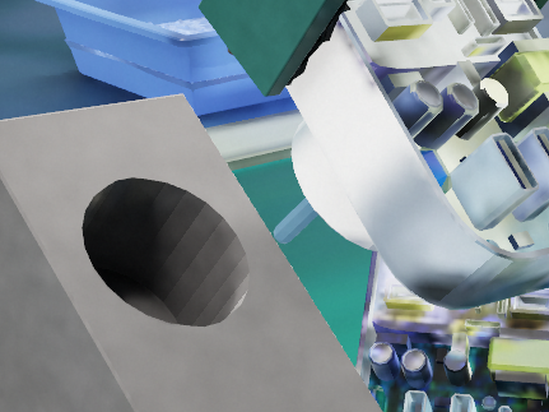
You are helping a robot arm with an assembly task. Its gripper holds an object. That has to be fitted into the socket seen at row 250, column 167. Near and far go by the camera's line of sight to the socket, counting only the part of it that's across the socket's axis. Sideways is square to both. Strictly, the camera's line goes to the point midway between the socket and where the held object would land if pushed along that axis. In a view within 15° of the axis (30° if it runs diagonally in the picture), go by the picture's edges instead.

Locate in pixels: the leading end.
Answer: [309, 232]

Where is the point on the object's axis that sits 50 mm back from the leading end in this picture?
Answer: [446, 101]

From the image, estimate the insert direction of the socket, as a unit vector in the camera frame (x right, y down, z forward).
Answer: [-0.50, 0.58, 0.65]

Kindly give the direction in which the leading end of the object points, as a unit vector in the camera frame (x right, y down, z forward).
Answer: [-0.59, 0.52, 0.62]

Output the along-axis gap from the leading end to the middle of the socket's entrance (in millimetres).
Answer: 18 mm

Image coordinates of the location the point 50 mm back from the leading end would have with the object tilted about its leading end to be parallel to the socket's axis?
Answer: [423, 85]

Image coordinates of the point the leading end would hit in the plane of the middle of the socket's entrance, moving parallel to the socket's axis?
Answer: [272, 280]

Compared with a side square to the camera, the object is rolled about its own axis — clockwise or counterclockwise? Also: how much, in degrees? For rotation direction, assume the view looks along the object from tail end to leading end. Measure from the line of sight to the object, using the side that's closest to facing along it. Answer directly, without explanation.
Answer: clockwise, 23°

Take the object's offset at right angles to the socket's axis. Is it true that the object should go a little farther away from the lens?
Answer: No

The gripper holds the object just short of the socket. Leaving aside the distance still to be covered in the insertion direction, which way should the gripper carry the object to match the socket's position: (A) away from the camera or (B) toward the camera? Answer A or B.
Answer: B

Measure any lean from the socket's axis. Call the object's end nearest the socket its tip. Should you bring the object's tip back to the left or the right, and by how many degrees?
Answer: The right, 6°

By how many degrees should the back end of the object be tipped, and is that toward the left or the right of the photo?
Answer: 6°, toward the left.
